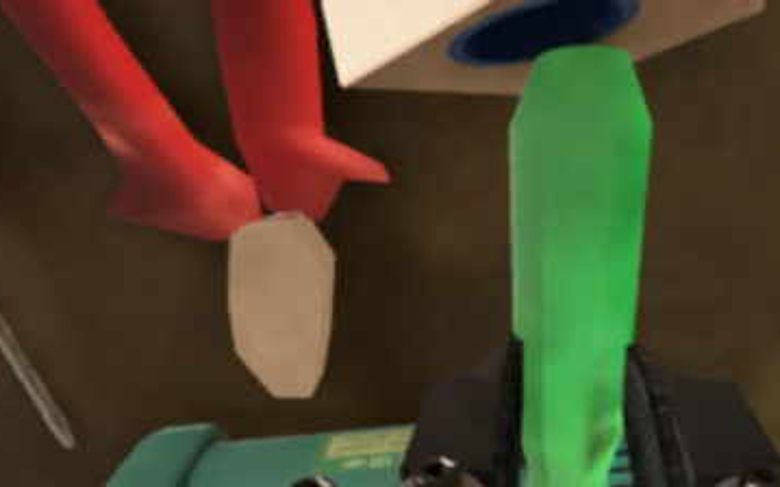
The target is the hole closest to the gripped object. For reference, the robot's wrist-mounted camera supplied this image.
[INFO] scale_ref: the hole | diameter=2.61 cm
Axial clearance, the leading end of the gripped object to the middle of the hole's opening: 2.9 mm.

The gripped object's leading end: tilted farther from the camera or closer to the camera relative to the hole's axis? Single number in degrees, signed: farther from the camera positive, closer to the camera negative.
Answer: 0
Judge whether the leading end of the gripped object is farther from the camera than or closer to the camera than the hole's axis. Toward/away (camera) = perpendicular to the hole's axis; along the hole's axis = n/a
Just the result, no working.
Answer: farther
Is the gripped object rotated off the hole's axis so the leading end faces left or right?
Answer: right
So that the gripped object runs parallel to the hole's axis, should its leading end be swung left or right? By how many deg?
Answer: left, 10°
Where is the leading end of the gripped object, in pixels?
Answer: (582, 58)
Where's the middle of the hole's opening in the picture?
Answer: (542, 33)
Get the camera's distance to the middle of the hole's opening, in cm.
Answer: 12.2 cm
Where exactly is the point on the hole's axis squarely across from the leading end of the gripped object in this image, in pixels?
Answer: (544, 53)
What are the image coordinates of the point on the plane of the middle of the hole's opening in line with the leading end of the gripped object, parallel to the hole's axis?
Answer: (579, 39)
